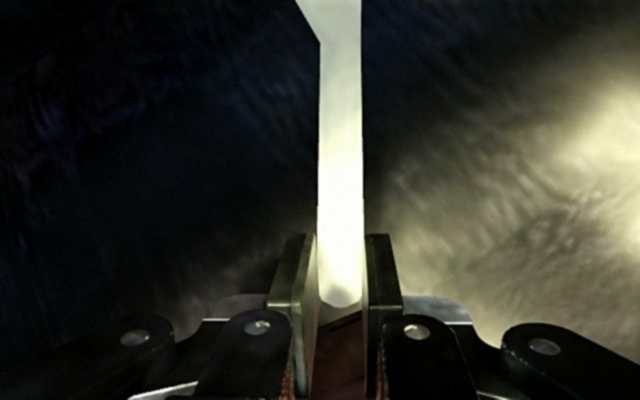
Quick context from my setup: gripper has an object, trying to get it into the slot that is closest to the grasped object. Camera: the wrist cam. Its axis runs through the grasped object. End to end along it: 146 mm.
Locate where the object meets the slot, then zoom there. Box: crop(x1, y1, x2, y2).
crop(200, 150, 420, 370)
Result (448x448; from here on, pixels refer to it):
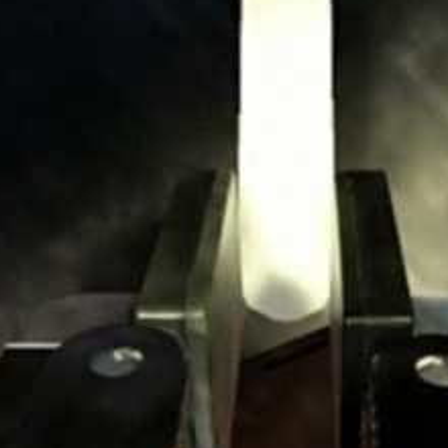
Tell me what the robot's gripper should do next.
Swing the object's tail end 22° left and 8° to the far side, pivoting on its leading end. Then push it straight in.
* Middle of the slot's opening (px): (303, 352)
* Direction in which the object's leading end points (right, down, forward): [0.04, 0.94, 0.33]
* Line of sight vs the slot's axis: 60°
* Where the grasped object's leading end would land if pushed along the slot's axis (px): (305, 352)
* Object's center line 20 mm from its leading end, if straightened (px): (222, 193)
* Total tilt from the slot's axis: 24°
